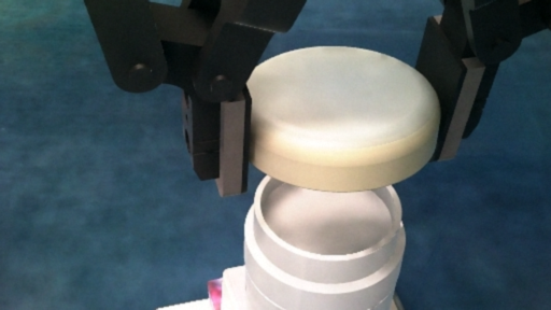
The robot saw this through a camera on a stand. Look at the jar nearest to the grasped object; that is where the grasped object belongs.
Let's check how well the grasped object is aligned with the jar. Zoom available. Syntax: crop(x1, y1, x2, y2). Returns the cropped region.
crop(190, 30, 470, 310)
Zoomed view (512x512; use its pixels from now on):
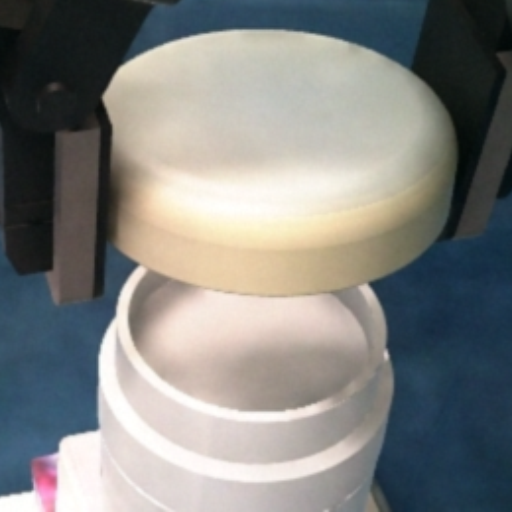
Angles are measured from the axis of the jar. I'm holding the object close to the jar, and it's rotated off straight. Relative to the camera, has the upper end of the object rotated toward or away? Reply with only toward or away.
away
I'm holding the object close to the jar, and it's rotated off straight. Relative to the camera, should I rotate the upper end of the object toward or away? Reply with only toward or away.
toward
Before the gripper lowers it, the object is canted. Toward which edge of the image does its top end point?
Left
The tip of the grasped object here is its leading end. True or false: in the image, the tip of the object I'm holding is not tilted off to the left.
True
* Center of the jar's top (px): [251, 318]
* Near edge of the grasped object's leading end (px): [250, 297]
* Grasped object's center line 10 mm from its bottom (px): [267, 129]
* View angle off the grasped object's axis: 57°
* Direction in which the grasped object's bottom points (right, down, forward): [0.00, 0.82, 0.58]
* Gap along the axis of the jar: 27.8 mm
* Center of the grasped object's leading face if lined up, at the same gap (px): [266, 187]
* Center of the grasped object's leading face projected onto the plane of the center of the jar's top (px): [249, 317]
